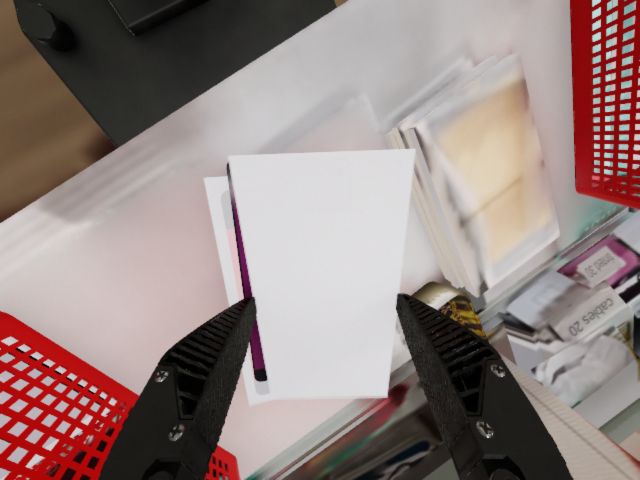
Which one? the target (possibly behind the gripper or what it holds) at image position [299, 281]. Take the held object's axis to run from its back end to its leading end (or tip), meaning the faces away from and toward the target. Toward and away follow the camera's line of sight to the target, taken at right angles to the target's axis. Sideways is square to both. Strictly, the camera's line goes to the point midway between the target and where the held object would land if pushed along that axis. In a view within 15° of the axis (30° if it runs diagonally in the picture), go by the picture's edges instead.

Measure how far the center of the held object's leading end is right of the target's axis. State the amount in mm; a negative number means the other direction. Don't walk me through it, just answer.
10.1

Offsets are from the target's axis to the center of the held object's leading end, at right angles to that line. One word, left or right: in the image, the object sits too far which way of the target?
right

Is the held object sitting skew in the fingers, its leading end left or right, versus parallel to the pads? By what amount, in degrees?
Hard to tell from this view: probably between 31° left and 37° right. I'd look again from closer, or from another side.

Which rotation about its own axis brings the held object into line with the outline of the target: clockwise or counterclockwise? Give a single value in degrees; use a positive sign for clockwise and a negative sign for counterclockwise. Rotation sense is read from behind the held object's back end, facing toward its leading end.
2

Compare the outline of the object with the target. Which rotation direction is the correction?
Clockwise

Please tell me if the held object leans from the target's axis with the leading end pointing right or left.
right

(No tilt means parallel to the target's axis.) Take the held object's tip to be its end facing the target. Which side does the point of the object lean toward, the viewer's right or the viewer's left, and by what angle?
The viewer's right, 16°

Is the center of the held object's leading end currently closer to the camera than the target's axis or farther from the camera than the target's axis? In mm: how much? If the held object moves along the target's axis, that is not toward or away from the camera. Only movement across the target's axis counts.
farther, 9.7 mm

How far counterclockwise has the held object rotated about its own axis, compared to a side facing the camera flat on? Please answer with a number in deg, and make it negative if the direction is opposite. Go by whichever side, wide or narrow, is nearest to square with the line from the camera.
0
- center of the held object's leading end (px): (325, 302)
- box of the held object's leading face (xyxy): [228, 148, 414, 397]
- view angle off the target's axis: 28°
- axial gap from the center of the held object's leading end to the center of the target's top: 21.9 mm
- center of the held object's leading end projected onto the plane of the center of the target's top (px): (317, 286)
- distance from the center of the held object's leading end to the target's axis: 14.0 mm
